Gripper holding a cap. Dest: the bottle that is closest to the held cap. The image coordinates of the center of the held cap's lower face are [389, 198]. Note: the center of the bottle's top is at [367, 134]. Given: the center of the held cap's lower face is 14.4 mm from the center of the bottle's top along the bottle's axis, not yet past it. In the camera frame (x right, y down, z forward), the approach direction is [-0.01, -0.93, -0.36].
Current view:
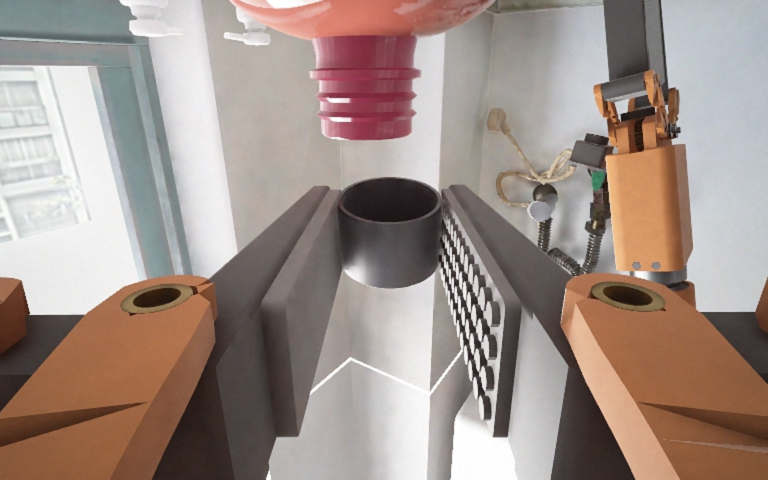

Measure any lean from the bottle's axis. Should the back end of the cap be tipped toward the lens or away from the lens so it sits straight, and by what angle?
Toward the lens, 11°

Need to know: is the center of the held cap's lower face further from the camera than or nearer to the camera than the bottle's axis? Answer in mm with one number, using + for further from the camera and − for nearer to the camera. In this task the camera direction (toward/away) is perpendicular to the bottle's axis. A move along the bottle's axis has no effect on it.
-6.9

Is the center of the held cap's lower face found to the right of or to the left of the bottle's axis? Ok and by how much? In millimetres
Right, 5.3 mm

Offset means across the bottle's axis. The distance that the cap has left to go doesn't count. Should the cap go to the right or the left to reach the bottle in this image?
The left

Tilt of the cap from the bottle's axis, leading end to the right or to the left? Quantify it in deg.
0 degrees

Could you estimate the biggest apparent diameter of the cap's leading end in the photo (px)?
107 px

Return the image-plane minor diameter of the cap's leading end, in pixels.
49 px

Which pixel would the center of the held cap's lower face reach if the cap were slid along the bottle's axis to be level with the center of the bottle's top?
[389, 137]

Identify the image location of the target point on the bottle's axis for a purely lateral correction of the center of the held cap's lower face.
[368, 191]
